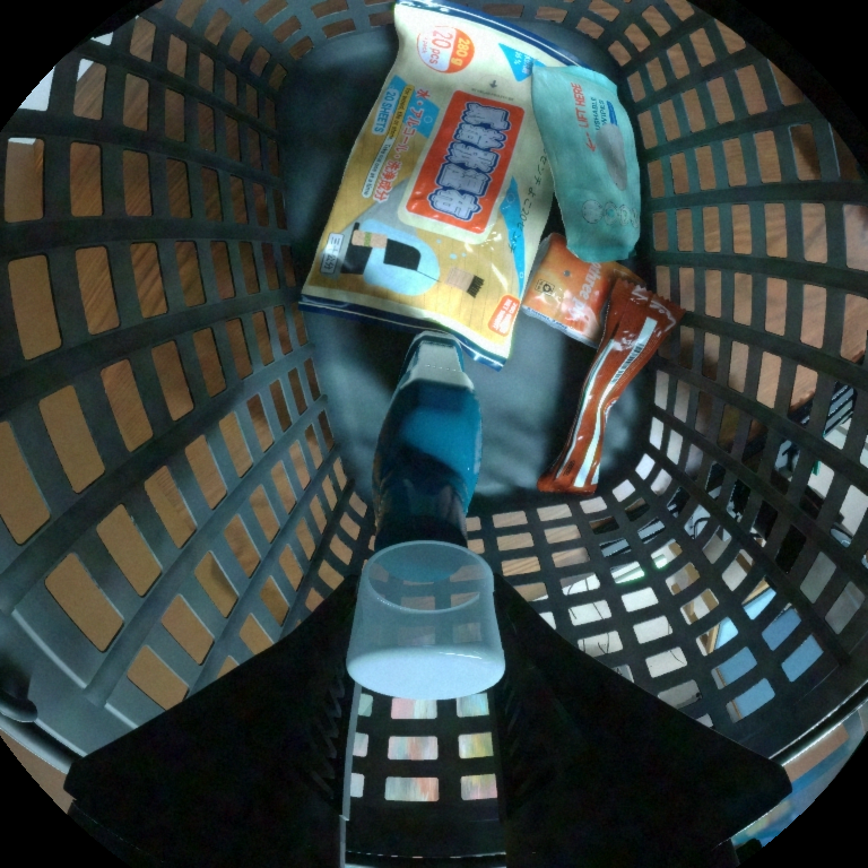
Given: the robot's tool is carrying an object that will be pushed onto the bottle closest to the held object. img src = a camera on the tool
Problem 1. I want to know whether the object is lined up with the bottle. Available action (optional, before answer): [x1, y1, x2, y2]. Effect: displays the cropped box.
[290, 440, 560, 710]
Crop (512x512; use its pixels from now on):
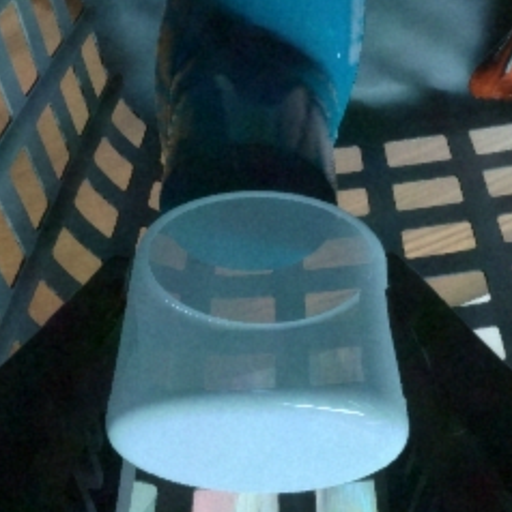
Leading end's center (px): (260, 268)
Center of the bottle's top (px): (248, 218)
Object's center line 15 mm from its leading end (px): (258, 367)
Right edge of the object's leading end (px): (384, 269)
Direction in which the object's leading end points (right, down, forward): [0.01, -0.53, 0.85]
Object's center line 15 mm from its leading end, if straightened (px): (258, 359)
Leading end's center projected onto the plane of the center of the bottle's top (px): (261, 219)

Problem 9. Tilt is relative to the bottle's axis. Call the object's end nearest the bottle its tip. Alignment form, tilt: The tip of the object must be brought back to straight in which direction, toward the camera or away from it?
The tip must be brought back 7° away from the camera.

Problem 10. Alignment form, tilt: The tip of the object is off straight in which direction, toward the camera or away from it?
The tip is off straight by 7° toward the camera.

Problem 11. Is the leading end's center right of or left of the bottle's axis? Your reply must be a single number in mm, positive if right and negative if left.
+2
